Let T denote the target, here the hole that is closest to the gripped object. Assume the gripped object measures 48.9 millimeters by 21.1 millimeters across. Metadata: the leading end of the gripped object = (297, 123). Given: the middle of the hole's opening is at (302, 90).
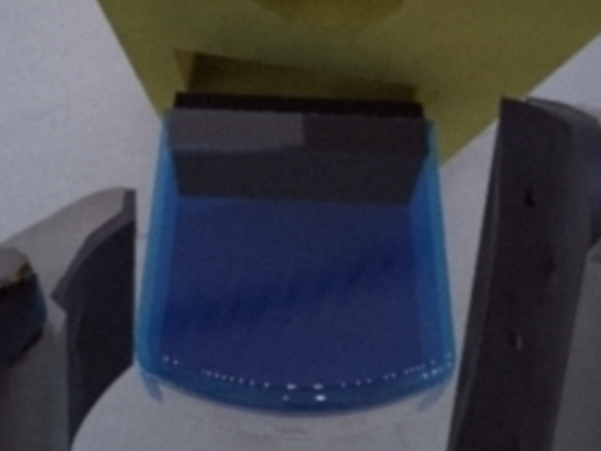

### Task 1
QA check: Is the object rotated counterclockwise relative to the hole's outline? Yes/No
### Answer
Yes
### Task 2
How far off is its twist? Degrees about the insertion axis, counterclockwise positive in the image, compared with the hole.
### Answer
+2.1
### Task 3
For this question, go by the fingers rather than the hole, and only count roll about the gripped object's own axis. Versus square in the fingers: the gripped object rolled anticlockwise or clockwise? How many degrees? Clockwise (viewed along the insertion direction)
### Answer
anticlockwise, 0.3 degrees
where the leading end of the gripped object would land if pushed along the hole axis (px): (303, 85)
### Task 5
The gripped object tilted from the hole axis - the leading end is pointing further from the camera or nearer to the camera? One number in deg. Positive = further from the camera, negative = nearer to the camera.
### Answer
23.7
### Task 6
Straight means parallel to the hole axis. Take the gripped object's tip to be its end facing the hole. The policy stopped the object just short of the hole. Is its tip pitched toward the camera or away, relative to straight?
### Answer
Its tip is pitched away from the camera.
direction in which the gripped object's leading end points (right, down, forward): [0.02, -0.74, 0.67]
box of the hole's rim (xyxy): [171, 48, 441, 126]
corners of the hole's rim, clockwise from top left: (171, 48), (441, 90), (412, 126), (186, 91)
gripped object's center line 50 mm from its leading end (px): (292, 385)
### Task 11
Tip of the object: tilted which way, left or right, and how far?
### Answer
5.9° to the left
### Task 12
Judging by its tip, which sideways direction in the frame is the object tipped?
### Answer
Left
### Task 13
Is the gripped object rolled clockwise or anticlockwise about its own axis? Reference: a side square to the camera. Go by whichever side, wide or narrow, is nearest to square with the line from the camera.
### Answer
clockwise
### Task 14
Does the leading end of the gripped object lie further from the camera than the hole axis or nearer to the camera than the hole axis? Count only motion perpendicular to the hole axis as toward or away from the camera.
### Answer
nearer
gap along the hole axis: 8 mm
